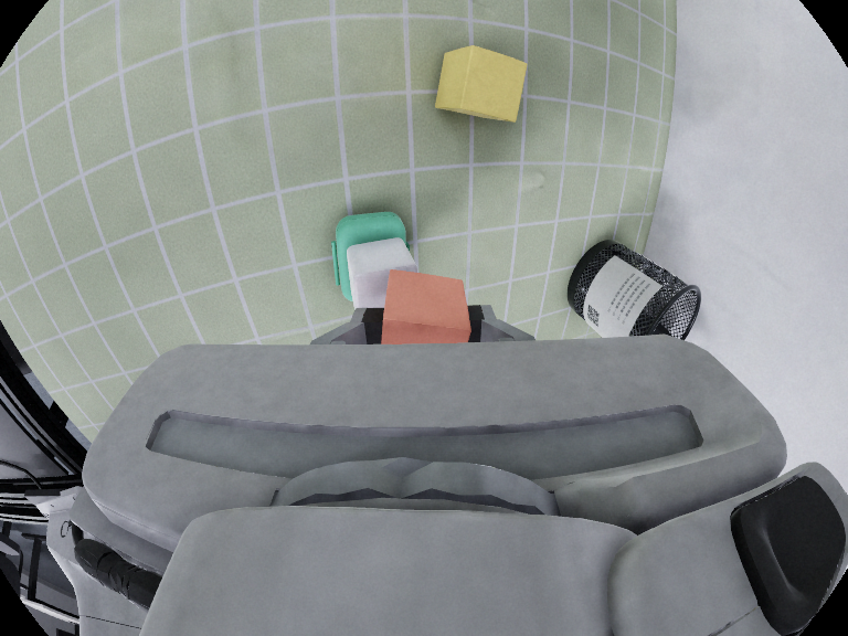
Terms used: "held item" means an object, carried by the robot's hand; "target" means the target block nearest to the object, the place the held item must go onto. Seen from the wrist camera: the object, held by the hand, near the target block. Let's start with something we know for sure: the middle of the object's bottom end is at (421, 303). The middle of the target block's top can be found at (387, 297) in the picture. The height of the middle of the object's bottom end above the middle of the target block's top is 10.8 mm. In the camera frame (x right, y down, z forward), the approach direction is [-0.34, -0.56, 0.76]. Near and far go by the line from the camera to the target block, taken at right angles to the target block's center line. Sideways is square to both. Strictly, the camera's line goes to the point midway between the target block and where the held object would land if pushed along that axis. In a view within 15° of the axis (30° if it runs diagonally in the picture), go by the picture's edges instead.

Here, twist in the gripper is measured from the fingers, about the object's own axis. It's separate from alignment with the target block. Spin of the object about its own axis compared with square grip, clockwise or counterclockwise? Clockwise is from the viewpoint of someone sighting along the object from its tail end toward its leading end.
clockwise
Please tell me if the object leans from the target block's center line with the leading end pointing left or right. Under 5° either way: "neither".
right
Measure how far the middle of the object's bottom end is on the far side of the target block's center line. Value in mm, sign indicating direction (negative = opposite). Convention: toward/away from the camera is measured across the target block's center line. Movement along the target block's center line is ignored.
5.7
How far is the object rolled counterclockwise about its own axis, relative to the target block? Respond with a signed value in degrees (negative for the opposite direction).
-8
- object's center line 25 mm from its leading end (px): (420, 339)
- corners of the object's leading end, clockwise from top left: (389, 268), (463, 278), (449, 332), (384, 325)
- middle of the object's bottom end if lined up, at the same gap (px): (393, 308)
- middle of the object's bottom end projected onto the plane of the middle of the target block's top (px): (414, 292)
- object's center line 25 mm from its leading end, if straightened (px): (441, 332)
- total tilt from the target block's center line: 22°
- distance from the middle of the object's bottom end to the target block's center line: 14.7 mm
